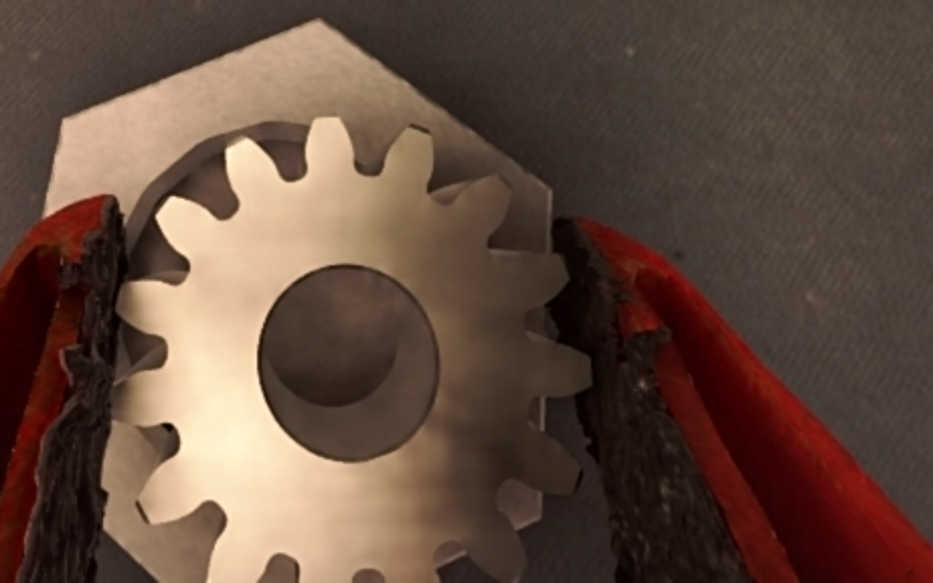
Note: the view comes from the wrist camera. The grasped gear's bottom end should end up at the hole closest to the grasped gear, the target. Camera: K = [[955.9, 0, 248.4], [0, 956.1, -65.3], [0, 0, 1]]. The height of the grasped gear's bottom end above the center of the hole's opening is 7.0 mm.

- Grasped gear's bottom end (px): (330, 332)
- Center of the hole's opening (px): (284, 304)
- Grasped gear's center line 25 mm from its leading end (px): (347, 360)
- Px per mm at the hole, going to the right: 8.4
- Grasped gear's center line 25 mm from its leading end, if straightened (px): (347, 341)
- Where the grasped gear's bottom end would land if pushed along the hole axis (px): (326, 330)
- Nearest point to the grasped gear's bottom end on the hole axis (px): (285, 304)
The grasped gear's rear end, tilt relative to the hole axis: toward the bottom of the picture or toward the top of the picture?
Down
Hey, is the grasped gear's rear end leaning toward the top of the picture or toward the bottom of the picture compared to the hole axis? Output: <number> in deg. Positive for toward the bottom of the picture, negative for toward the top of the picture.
3.4
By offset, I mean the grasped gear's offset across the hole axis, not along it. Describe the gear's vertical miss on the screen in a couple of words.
Too far down
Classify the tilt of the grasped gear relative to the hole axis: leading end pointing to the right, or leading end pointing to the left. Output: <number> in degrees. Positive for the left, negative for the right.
0.0
